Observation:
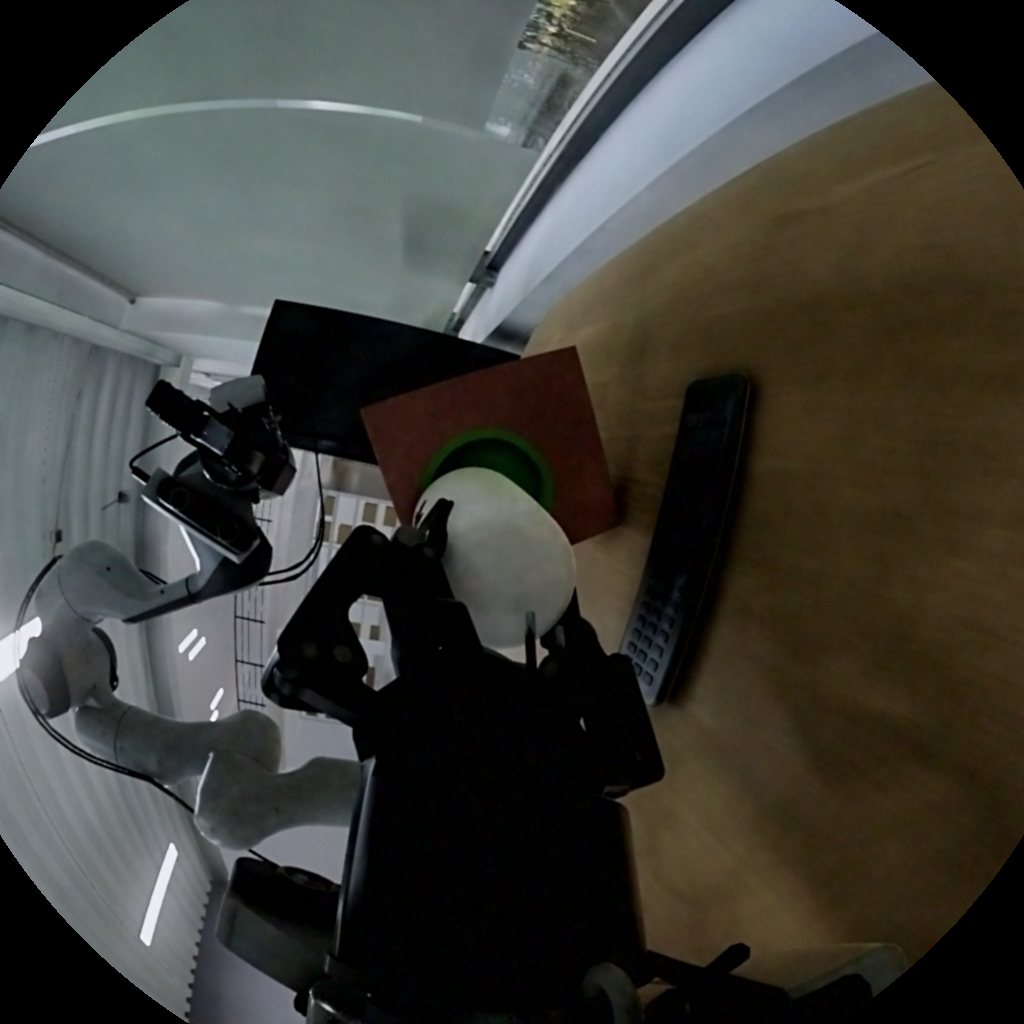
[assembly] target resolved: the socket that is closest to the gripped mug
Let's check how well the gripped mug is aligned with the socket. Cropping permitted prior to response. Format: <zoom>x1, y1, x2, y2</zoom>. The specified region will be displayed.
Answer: <zoom>310, 340, 620, 650</zoom>
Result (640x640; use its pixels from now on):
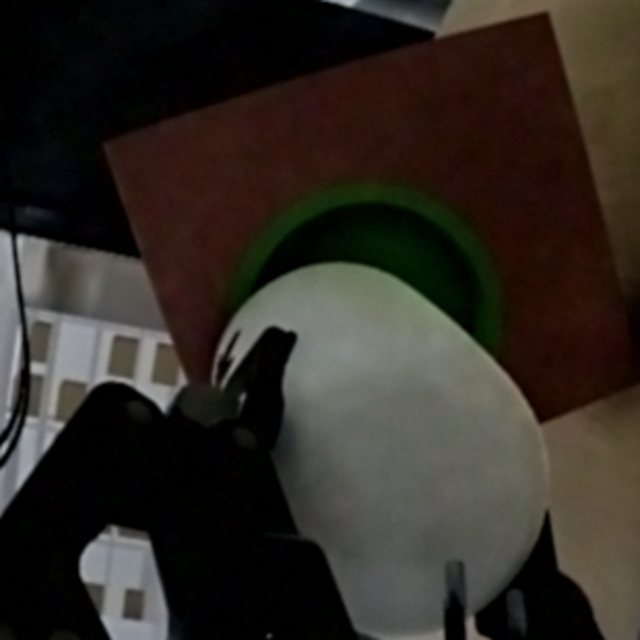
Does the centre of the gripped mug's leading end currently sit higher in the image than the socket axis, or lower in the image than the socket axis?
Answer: Lower
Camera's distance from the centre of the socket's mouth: 25.5 cm
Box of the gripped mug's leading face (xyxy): [213, 262, 450, 492]
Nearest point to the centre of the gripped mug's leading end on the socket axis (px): (372, 329)
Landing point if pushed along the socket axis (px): (332, 378)
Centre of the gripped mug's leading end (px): (334, 382)
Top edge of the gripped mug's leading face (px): (332, 262)
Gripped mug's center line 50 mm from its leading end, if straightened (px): (371, 432)
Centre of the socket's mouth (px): (369, 326)
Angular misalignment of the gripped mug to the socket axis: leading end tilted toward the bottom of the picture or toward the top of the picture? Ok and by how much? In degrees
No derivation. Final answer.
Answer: Up, 2°
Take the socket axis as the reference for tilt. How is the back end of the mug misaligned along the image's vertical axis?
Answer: Tilted down
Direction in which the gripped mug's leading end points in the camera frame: [-0.23, -0.25, 0.94]
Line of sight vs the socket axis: 16°
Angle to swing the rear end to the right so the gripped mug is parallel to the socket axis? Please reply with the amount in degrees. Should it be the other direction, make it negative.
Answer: 2
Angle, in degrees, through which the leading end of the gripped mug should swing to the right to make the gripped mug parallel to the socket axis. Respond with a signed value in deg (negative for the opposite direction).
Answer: -2
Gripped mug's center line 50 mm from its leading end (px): (364, 441)
